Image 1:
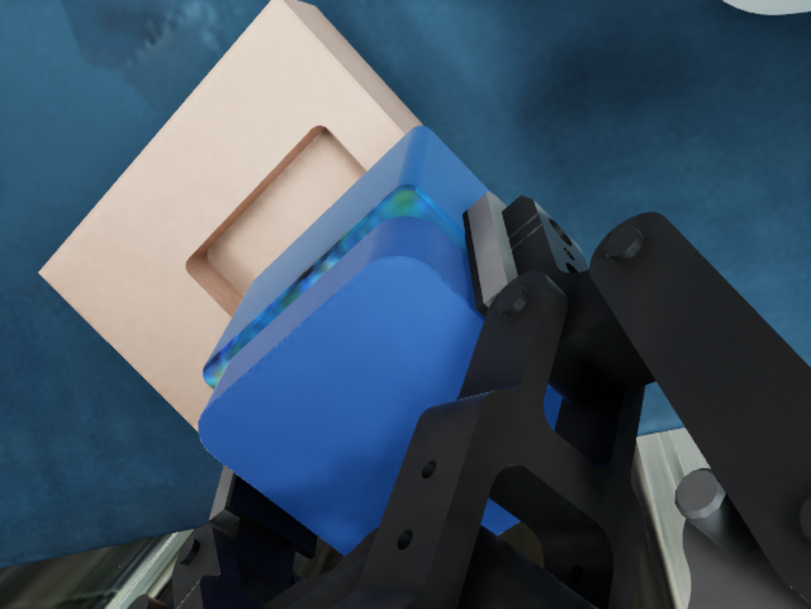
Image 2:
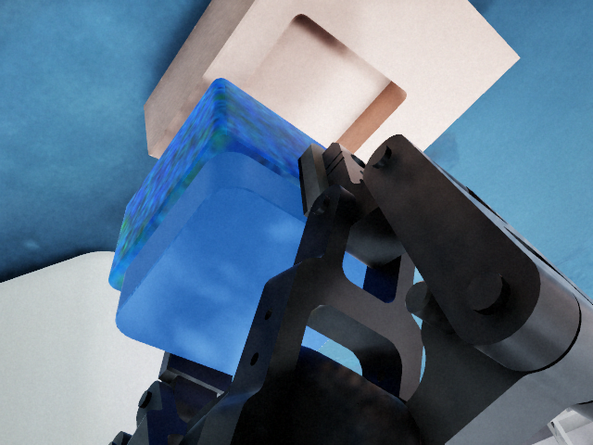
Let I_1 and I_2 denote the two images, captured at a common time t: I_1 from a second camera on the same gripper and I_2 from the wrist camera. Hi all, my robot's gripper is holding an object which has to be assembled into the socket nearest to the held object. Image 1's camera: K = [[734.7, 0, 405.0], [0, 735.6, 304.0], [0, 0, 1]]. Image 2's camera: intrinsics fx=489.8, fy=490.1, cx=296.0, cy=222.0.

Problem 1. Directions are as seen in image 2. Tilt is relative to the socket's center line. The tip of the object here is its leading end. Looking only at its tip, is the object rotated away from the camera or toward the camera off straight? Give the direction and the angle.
Away from the camera, 12°
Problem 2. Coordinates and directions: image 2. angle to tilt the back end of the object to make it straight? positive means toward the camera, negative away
-12°
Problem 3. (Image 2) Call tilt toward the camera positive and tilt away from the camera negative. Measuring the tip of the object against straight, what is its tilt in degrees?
-12°
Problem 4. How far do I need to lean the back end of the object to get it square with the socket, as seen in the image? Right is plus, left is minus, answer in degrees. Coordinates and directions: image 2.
4°
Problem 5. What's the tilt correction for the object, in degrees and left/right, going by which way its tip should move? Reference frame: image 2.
4° left
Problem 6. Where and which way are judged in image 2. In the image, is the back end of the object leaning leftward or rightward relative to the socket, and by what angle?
Leftward, 4°
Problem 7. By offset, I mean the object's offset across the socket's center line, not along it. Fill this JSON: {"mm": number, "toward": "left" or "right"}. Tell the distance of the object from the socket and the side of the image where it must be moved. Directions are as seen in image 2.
{"mm": 35, "toward": "right"}
